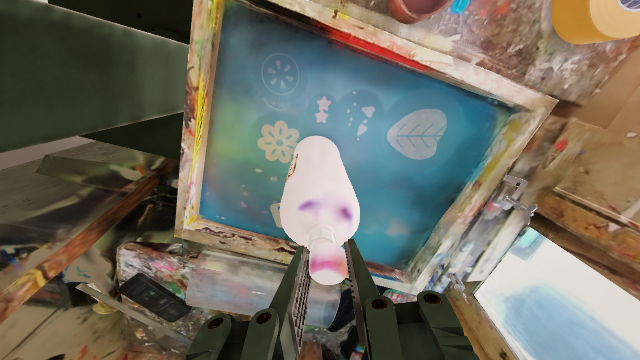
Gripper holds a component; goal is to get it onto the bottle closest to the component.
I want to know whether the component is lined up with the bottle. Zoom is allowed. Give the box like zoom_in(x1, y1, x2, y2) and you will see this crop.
zoom_in(290, 200, 390, 300)
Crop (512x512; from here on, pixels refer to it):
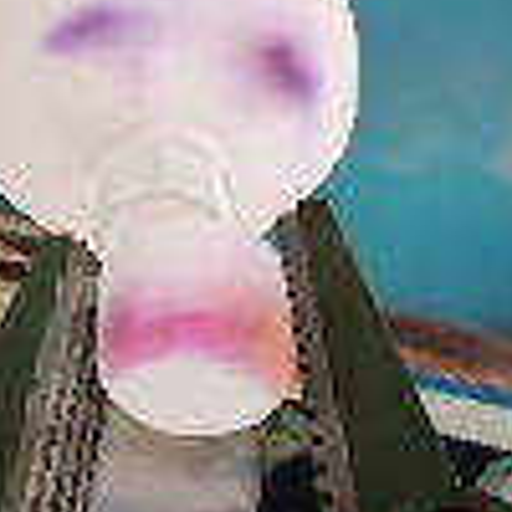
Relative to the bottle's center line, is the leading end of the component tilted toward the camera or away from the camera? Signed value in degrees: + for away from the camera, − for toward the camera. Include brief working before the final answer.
If it were straight, the component would be seen about 44° from end-on
It's seen about 45° from end-on
Its tail end leans 45 - 44 = 1° away from the camera, so its leading end points toward the camera
Answer: -1
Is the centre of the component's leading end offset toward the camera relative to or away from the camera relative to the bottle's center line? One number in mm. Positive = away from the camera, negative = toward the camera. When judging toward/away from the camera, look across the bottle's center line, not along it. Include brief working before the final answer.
Leading end at (193, 287), bottle at (162, 245)
Gap along the axis ≈ 14.5 mm
Pushed straight on, it lands at (188, 220)
Its miss has a component of 23.7 px toward the camera
Scale that way ≈ 4.96 px/mm
Offset = 23.7 / 4.96 = 4.8 mm
Answer: -4.8
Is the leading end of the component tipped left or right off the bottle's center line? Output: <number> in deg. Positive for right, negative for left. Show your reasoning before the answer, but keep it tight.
Leading end at (193, 287)
10 mm back along its center line: (197, 341)
If it were straight, that would be at (197, 339)
The difference has a component of 0.6 px left
At about 7.23 px/mm, that's 0.6 / 7.23 = 0.1 mm
Its tail end leans asin(0.1 / 10) = 1° that way, so its leading end points right
Answer: 1
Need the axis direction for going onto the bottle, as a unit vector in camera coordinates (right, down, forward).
[-0.02, -0.41, 0.91]
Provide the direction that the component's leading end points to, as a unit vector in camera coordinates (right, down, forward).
[-0.01, -0.44, 0.90]
